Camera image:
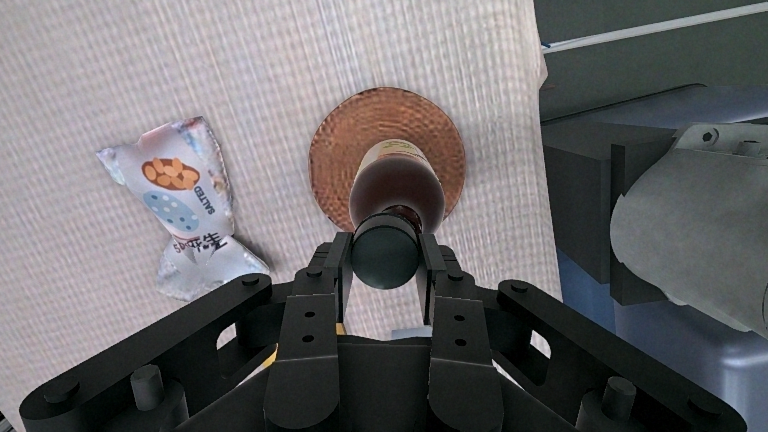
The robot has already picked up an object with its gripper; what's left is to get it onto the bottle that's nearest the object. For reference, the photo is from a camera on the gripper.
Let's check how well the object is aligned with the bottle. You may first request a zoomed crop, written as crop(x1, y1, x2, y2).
crop(310, 170, 430, 290)
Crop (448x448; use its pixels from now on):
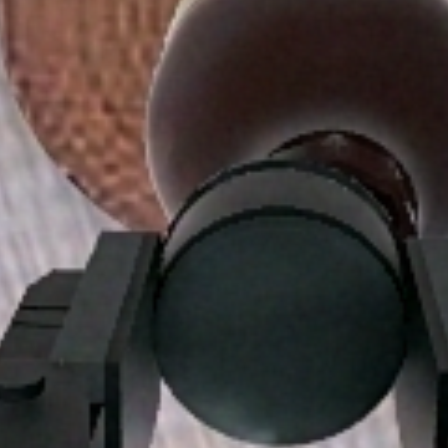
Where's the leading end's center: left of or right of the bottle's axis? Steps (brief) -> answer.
Leading end at [281, 273], bottle at [332, 244]
Gap along the axis ≈ 16.7 mm
Pushed straight on, it lands at [282, 227]
Its miss has a component of 49.1 px left
Scale that way ≈ 7.51 px/mm
Offset = 49.1 / 7.51 = 6.5 mm
=> left
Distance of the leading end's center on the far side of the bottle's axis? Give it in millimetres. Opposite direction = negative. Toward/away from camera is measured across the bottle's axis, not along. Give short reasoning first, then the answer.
Leading end at [281, 273], bottle at [332, 244]
Gap along the axis ≈ 16.7 mm
Pushed straight on, it lands at [282, 227]
Its miss has a component of 18.3 px closer to the camera
Scale that way ≈ 7.06 px/mm
Offset = 18.3 / 7.06 = 2.6 mm
=> -2.6
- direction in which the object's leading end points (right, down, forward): [0.02, -0.31, 0.95]
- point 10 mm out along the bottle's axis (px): [334, 272]
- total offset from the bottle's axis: 7.0 mm
